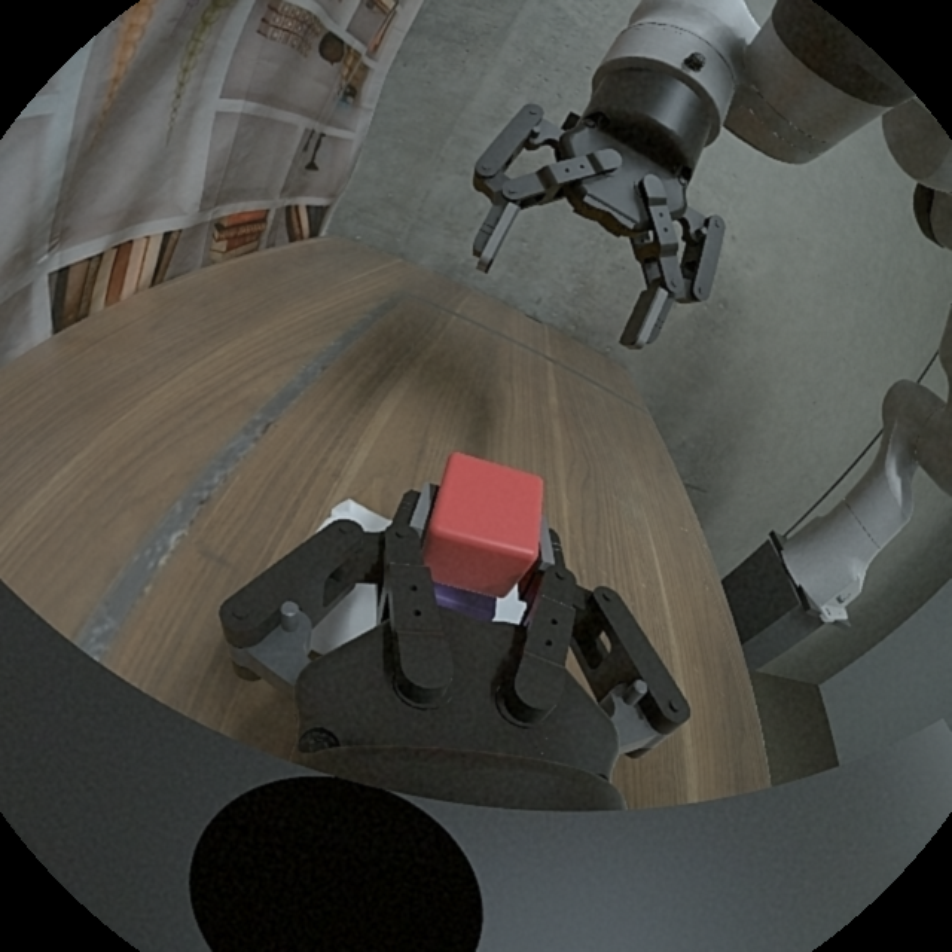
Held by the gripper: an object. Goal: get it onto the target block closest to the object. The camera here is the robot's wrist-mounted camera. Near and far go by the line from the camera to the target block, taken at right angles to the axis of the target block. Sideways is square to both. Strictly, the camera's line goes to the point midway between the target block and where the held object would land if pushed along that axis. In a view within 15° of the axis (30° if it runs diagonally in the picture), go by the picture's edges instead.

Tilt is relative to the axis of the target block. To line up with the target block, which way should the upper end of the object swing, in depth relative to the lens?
Away from the lens
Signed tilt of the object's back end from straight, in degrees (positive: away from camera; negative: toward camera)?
-13°
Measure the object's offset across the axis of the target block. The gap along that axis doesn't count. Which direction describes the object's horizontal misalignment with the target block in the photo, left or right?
Left
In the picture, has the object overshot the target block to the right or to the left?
It has overshot to the left.
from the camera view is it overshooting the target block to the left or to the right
to the left
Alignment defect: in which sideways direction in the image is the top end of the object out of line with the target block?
Left
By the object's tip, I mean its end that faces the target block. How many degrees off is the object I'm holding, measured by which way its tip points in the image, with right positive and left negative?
5°
